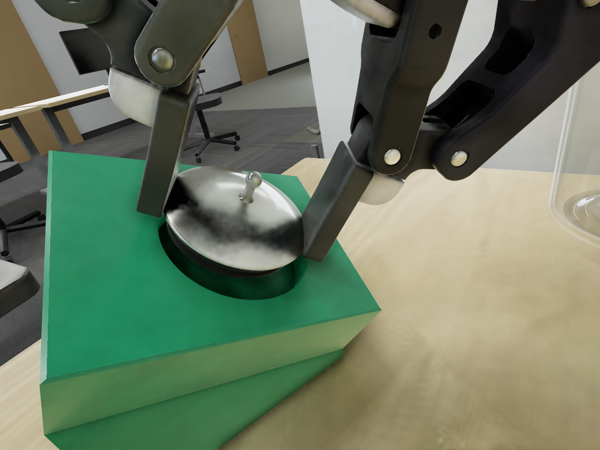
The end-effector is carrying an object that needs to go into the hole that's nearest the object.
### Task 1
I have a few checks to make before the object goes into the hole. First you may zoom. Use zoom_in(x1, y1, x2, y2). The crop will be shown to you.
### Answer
zoom_in(100, 40, 440, 380)
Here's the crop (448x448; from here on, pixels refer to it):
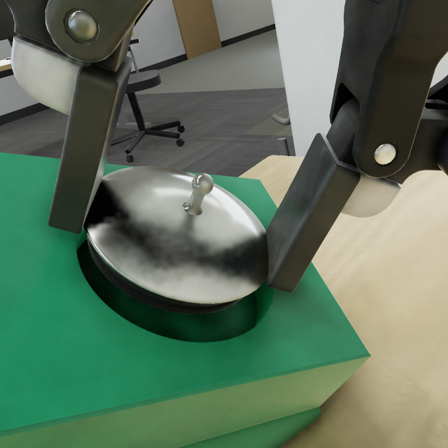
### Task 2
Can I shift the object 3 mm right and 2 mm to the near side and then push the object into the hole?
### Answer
Yes. It's already straight, so go ahead.
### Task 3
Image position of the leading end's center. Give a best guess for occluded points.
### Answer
[176, 246]
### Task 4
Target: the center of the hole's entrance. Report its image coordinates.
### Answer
[183, 256]
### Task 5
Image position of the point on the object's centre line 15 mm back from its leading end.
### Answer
[193, 205]
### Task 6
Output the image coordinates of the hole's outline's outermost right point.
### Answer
[273, 295]
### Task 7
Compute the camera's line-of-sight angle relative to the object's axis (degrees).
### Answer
49.1
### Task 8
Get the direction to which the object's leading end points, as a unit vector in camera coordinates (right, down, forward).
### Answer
[-0.41, 0.70, 0.58]
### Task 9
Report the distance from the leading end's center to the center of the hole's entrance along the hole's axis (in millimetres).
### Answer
1
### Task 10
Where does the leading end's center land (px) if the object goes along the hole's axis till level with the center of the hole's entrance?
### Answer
[175, 248]
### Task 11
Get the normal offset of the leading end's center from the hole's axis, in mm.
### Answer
4
